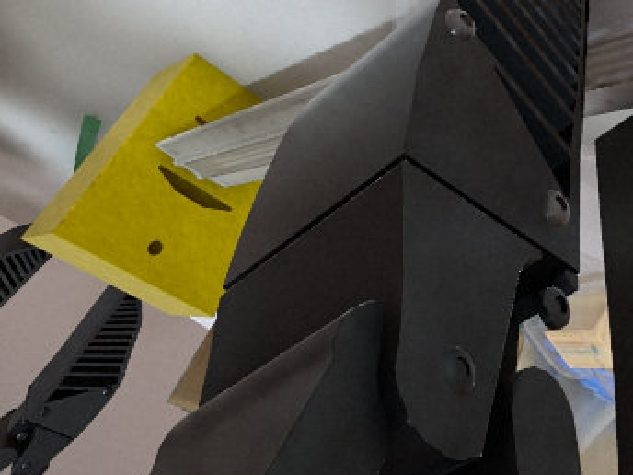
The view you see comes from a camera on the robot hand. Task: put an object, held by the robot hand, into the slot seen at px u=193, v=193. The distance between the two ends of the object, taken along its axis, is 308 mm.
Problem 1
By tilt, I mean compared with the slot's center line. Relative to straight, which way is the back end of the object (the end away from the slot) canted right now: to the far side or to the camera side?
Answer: Camera side
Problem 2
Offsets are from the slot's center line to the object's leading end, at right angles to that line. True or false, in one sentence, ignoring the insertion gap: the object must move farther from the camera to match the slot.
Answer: True, it must move farther from the camera.
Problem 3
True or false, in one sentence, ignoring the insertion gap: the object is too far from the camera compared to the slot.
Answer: False, it is not too far from the camera.
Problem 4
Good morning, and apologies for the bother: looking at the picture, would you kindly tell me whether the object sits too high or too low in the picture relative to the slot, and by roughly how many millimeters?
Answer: Too high, by 9.8 mm
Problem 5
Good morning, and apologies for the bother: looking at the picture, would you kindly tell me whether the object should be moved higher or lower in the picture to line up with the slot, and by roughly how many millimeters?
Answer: Lower, by 9.8 mm
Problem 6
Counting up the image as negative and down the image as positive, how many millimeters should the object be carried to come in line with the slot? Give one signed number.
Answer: +9.8 mm
